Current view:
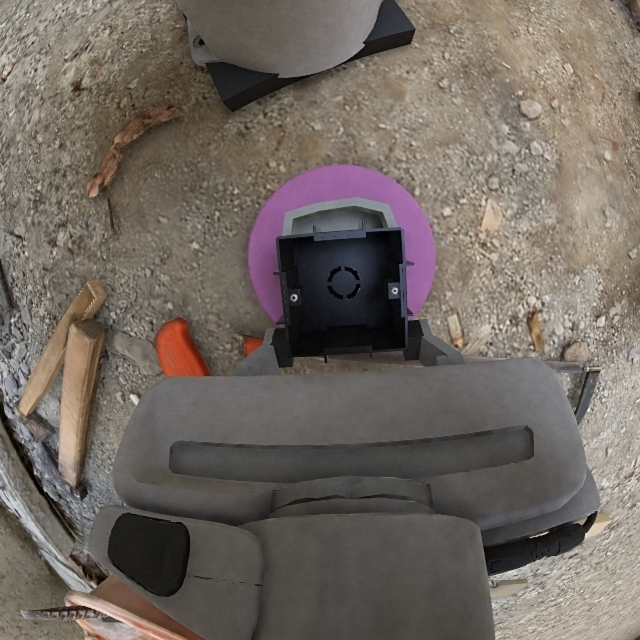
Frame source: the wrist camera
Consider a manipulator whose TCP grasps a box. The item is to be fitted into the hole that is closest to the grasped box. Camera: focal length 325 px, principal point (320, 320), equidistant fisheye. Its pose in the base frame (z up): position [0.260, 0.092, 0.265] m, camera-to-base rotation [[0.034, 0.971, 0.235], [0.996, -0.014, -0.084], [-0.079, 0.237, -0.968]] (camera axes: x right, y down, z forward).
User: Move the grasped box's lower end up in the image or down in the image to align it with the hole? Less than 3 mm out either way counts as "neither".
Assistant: Up
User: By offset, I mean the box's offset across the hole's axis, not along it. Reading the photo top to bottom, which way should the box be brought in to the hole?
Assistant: Toward the top
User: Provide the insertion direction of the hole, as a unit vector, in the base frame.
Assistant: [0.00, 0.00, -1.00]
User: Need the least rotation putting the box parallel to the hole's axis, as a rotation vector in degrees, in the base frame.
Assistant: [1, 0, 0]
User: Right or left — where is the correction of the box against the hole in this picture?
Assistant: Left
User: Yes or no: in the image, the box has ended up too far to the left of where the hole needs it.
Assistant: No
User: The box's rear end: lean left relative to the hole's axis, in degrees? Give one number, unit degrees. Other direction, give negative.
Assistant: -1
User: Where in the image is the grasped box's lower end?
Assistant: (343, 282)
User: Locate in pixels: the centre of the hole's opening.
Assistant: (341, 259)
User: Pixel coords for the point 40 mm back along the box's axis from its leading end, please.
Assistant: (344, 292)
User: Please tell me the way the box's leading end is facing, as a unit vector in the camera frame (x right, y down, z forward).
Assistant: [0.07, -0.24, 0.97]
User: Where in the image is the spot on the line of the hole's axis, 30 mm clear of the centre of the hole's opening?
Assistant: (340, 261)
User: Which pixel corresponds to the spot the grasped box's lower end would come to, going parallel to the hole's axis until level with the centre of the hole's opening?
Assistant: (344, 278)
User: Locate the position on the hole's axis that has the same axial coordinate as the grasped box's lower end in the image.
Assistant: (340, 261)
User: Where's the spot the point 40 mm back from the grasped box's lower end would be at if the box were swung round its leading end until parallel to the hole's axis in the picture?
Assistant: (343, 292)
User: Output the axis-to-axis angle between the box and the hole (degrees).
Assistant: 1 deg
